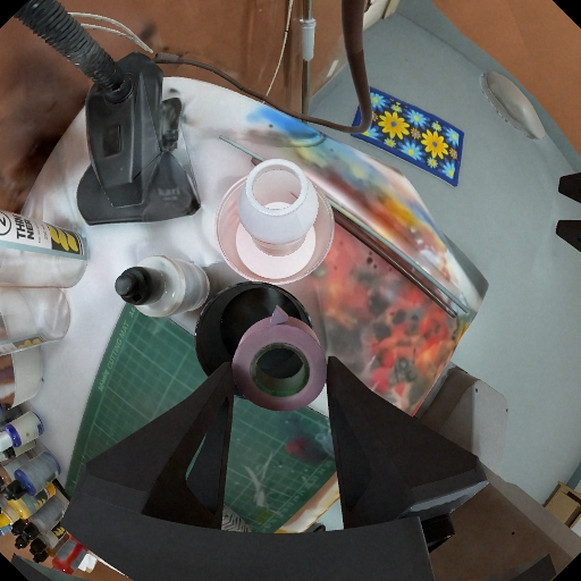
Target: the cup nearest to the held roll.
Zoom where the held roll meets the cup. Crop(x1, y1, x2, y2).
crop(170, 190, 450, 470)
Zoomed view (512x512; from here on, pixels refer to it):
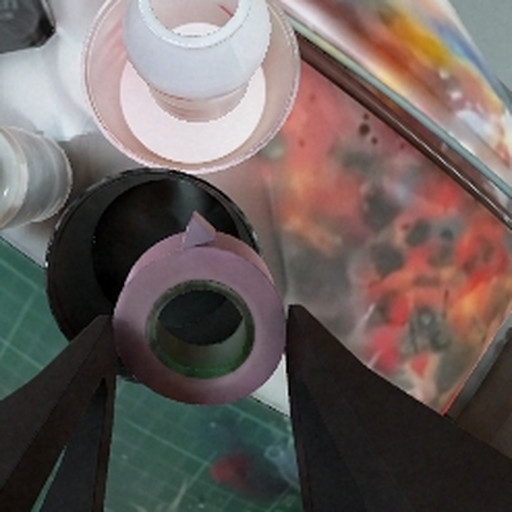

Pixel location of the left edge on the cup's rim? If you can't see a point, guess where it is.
(47, 278)

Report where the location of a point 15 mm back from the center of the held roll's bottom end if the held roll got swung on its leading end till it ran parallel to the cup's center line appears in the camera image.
(199, 321)

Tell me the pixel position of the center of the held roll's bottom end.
(199, 305)

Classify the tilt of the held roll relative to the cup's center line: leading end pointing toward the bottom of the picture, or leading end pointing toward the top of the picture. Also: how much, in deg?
up, 4°

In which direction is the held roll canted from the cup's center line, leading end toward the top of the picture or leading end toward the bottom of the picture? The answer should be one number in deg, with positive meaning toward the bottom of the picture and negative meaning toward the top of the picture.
-4

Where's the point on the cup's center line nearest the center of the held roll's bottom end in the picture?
(149, 287)

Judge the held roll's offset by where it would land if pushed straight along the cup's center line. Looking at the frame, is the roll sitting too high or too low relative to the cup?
Too low

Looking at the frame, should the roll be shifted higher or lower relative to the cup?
Higher

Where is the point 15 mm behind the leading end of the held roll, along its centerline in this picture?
(199, 325)

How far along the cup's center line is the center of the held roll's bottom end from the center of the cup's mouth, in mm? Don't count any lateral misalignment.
Unclear when looking along the axis: roughly 4 to 19 mm. A side view would help.

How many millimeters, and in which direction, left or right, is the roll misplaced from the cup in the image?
13.5 mm, right

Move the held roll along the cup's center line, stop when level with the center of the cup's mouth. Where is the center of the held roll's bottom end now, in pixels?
(200, 299)
